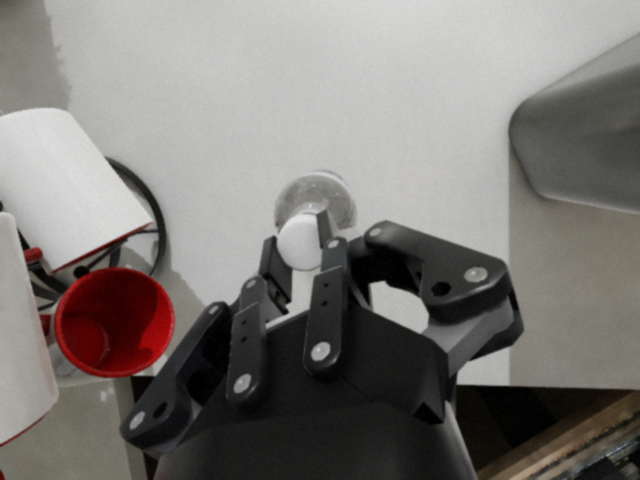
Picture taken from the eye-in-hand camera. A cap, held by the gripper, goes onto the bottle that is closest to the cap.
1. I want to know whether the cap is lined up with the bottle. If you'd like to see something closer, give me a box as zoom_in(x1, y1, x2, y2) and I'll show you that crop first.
zoom_in(240, 170, 340, 270)
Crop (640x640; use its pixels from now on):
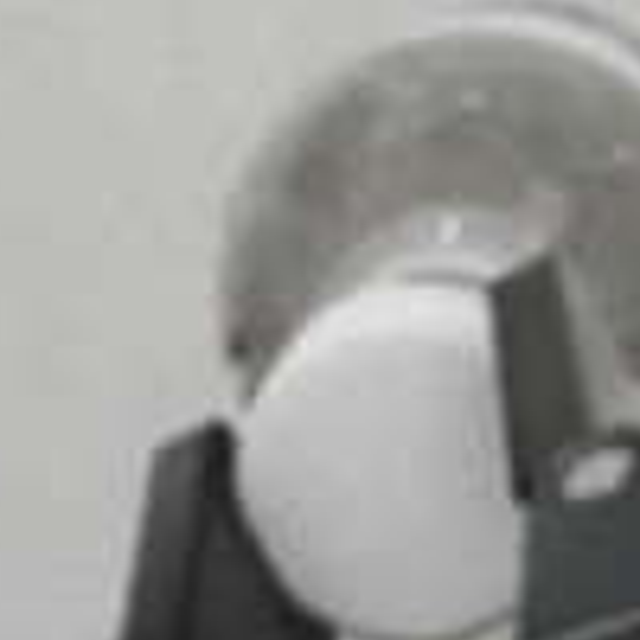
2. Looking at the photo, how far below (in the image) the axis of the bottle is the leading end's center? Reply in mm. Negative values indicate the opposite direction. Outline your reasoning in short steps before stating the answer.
Leading end at [421, 446], bottle at [452, 370]
Gap along the axis ≈ 26.1 mm
Pushed straight on, it lands at [445, 386]
Its miss has a component of 16.4 px down in the image
Scale that way ≈ 9.46 px/mm
Offset = 16.4 / 9.46 = 1.7 mm
So: 1.7
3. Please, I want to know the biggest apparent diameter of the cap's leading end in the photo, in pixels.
332 px
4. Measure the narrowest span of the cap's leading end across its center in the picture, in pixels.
319 px
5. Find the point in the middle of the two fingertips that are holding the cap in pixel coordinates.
[410, 433]
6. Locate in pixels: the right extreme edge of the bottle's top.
[608, 372]
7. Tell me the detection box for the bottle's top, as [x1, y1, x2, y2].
[299, 217, 606, 518]
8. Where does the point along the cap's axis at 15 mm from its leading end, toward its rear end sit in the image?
[405, 489]
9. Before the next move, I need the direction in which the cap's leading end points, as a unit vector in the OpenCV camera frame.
[0.05, -0.24, 0.97]
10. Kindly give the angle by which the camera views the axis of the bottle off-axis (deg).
12°
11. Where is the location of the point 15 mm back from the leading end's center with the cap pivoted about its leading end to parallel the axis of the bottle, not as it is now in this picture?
[405, 488]
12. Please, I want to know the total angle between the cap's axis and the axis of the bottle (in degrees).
0°
